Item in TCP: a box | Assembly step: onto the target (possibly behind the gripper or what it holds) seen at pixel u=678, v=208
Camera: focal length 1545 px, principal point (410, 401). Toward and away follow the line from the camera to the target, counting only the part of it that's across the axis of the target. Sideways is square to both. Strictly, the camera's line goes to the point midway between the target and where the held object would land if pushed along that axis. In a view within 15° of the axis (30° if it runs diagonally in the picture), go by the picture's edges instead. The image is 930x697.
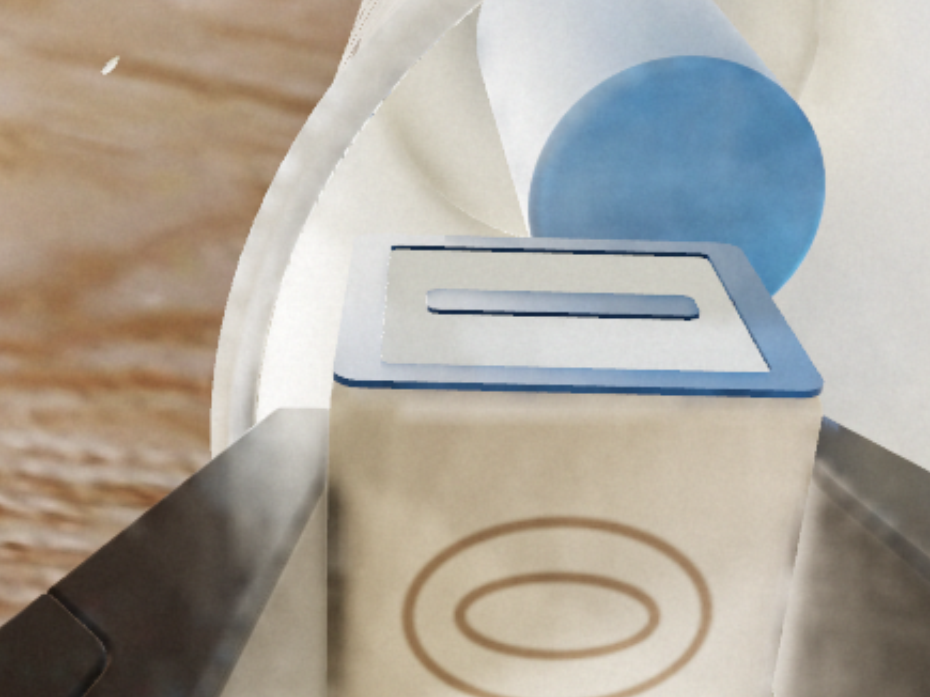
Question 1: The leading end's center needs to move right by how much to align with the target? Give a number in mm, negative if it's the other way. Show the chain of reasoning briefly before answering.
Leading end at (529, 418), target at (678, 208)
Gap along the axis ≈ 33.4 mm
Pushed straight on, it lands at (489, 250)
Its miss has a component of 191.2 px left
Scale that way ≈ 10.29 px/mm
Offset = 191.2 / 10.29 = 18.6 mm
=> +18.6
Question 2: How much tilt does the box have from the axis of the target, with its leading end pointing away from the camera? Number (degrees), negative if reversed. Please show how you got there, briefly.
If it were straight, the box would be seen about 31° from end-on
It's seen about 27° from end-on
Its tail end leans 31 - 27 = 4° towards the camera, so its leading end points away from the camera
=> +4
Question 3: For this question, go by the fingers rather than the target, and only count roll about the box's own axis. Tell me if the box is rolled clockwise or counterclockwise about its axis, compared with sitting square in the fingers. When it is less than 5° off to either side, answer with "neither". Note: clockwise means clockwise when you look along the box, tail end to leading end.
neither
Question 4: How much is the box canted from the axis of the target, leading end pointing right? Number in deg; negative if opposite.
+1
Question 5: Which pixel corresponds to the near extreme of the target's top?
(630, 70)
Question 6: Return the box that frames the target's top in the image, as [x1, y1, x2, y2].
[529, 59, 827, 342]
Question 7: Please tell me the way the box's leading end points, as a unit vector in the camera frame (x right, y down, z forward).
[-0.02, -0.44, 0.90]
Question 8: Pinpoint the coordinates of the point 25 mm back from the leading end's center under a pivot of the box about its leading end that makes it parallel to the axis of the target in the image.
(574, 606)
